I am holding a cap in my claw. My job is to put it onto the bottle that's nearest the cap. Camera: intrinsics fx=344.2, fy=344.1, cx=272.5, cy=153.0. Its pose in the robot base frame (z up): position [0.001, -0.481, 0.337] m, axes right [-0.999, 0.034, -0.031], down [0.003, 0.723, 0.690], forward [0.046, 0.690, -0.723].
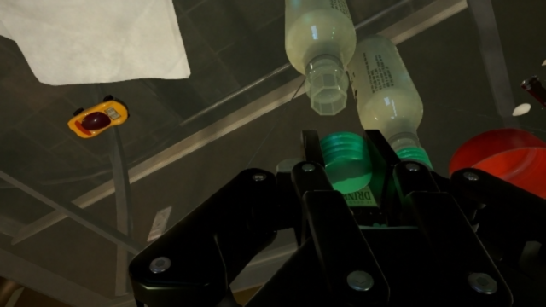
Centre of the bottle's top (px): (328,101)
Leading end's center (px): (340,150)
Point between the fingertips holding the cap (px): (338,147)
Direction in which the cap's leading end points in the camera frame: [0.02, -0.71, 0.71]
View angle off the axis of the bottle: 36 degrees
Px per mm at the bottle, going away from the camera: 1.5
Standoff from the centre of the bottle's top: 32.6 mm
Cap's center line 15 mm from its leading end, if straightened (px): (343,173)
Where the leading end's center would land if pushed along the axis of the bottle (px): (333,110)
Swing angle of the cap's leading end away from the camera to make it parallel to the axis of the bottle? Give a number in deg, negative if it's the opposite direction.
+1
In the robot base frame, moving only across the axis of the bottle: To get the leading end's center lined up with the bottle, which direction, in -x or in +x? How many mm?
+x, 3.2 mm
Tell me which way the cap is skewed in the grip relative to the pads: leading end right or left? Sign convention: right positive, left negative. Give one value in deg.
0
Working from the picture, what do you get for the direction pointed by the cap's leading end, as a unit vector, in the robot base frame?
[0.01, -0.02, -1.00]
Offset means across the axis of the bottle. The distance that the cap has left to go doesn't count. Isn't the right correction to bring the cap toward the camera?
Yes
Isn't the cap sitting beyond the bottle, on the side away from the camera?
Yes
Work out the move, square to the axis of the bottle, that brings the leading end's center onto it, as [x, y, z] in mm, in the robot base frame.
[3.2, -6.0, 0.0]
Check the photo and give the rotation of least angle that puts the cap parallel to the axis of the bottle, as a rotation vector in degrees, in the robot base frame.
[1, 1, 0]
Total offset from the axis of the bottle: 6.8 mm
